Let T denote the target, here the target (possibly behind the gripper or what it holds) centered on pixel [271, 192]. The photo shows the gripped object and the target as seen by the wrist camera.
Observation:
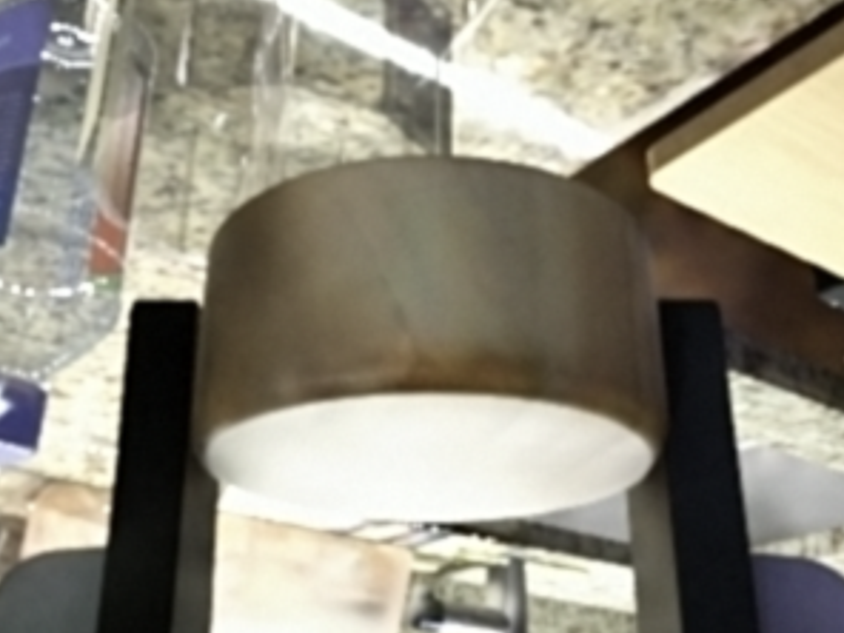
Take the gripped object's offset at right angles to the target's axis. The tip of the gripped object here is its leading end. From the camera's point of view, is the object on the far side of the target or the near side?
The far side
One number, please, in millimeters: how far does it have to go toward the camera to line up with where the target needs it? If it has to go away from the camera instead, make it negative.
+1.1 mm
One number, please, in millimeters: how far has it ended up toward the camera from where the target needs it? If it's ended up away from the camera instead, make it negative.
-1.1 mm
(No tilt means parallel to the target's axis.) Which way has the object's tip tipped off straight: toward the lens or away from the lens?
Toward the lens, by 2°.
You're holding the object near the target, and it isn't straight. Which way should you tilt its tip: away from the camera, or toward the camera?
away
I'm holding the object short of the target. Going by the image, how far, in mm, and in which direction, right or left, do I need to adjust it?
18.2 mm, left
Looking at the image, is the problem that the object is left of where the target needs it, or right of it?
It's right of it.
